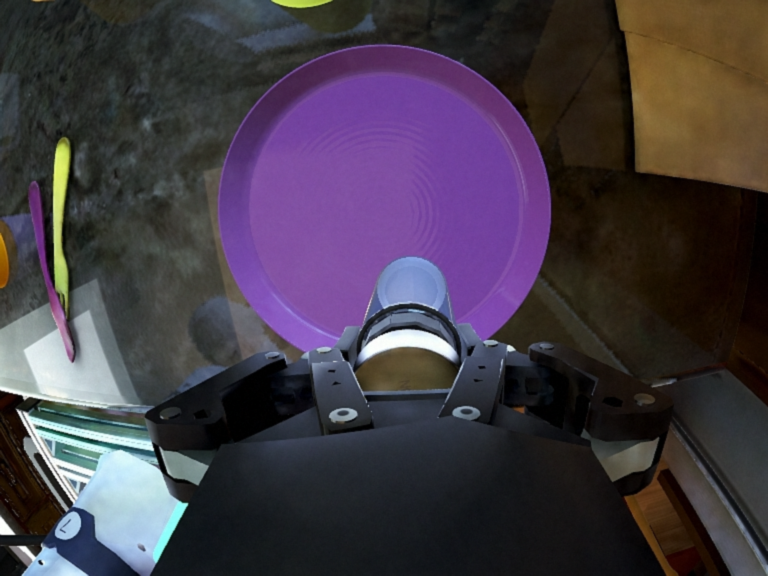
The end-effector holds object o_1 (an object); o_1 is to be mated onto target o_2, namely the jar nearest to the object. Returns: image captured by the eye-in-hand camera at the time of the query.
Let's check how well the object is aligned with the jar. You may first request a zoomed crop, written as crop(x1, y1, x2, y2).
crop(310, 250, 510, 450)
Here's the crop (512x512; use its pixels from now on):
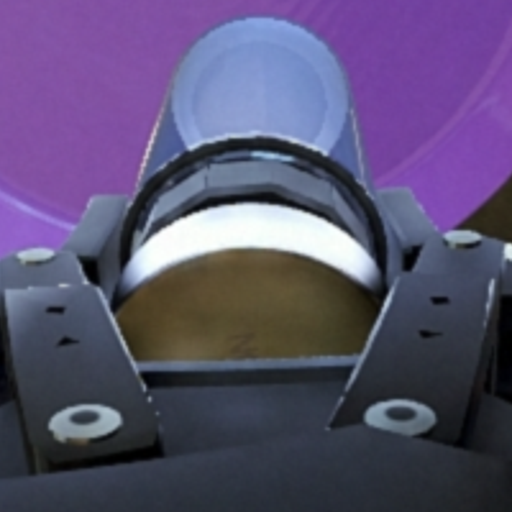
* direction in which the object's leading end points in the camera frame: [0.06, -0.33, 0.94]
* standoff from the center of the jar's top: 1 mm
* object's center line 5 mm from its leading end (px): [251, 349]
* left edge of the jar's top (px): [128, 289]
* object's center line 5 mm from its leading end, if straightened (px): [250, 349]
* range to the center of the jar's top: 14.8 cm
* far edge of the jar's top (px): [247, 394]
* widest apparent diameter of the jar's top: 245 px
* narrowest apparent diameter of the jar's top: 210 px
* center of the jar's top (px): [251, 295]
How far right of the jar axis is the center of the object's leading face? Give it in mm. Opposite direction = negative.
0
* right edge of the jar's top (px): [375, 299]
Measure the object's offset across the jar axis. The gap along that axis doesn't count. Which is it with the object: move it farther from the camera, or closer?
Move it closer to the camera, 6 mm.
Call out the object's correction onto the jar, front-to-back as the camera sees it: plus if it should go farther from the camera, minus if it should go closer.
-6 mm
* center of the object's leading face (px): [251, 331]
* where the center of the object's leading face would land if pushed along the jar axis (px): [251, 326]
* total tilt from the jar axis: 1°
